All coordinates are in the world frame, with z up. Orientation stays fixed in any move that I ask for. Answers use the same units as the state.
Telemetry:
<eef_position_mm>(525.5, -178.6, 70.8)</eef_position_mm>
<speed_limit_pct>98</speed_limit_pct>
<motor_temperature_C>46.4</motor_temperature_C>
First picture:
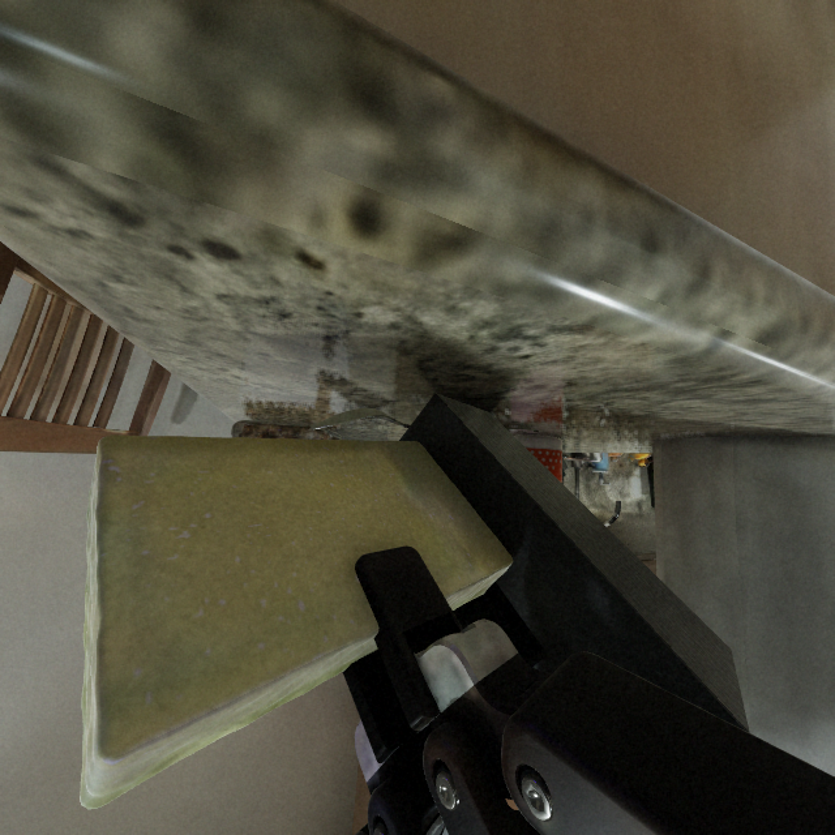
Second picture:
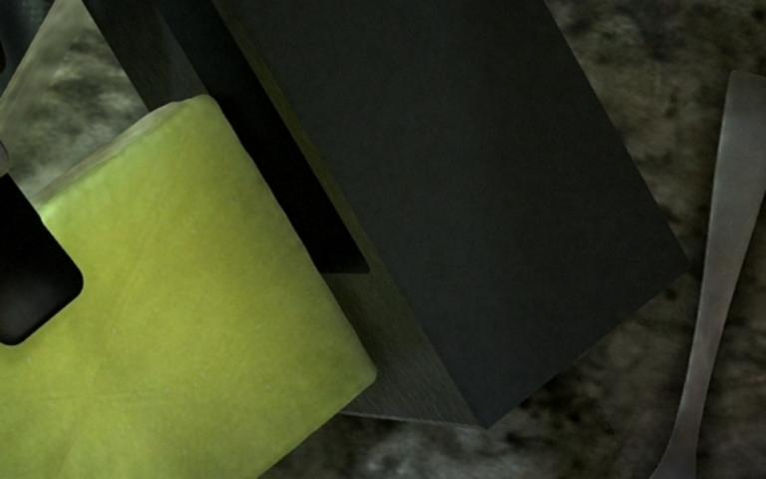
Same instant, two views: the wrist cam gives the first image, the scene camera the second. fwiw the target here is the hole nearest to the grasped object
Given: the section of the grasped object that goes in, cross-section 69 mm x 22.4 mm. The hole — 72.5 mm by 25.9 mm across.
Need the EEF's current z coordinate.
70.8
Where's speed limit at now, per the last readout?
98%
